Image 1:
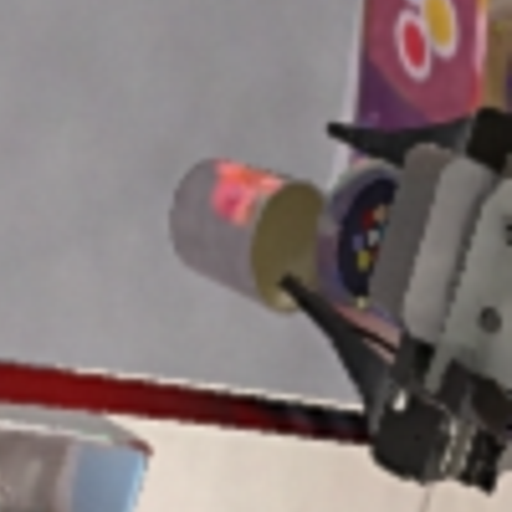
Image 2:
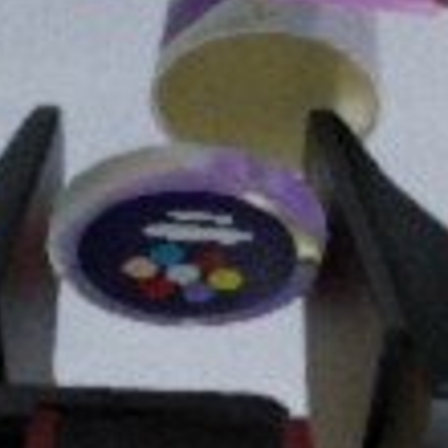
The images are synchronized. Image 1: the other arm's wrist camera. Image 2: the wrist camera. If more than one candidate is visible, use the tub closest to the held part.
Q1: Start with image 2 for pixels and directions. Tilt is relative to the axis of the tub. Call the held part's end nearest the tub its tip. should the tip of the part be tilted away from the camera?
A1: no
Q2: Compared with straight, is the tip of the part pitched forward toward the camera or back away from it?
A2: The tip is pitched back away from the camera.
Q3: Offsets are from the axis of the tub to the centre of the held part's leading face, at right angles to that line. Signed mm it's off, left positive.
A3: 11.9 mm
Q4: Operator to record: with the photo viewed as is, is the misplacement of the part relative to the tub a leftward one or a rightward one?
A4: Leftward
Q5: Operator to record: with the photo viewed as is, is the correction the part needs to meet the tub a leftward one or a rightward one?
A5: Rightward
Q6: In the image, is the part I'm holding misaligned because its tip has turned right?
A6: No
